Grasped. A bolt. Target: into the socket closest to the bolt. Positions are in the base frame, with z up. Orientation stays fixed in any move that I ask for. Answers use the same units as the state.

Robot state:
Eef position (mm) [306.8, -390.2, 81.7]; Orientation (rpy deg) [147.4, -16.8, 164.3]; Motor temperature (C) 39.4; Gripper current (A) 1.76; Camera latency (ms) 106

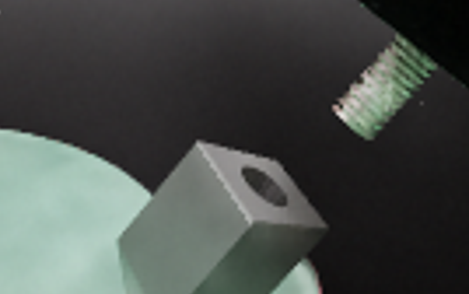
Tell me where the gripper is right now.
[306.8, -390.2, 81.7]
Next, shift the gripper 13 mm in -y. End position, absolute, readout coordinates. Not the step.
[306.8, -403.2, 81.7]
